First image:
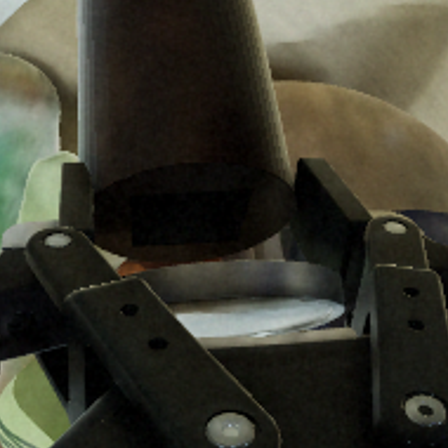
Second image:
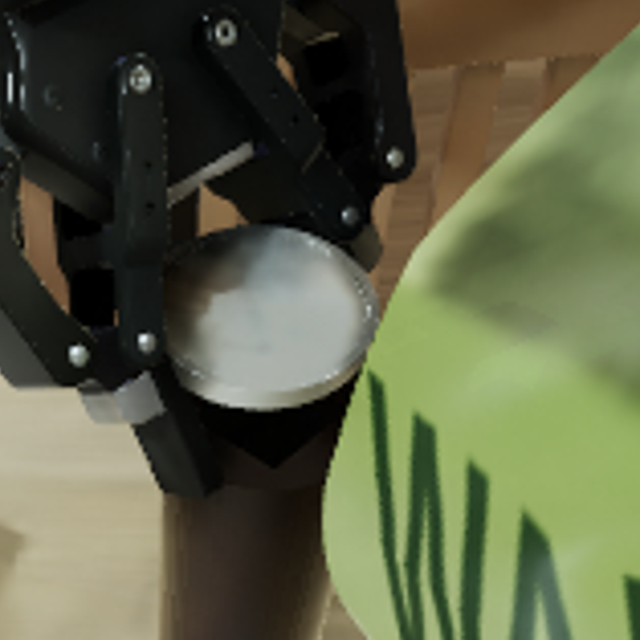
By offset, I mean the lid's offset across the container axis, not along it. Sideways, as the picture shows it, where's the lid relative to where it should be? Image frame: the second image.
Too far left

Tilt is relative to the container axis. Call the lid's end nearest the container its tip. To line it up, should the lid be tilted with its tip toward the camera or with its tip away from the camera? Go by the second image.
Tilt it 5.4° with its tip toward the camera.

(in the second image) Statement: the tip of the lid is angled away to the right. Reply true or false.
false

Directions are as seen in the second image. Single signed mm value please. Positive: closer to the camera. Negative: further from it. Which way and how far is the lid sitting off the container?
-8.2

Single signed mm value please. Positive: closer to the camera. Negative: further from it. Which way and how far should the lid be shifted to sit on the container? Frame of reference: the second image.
8.2
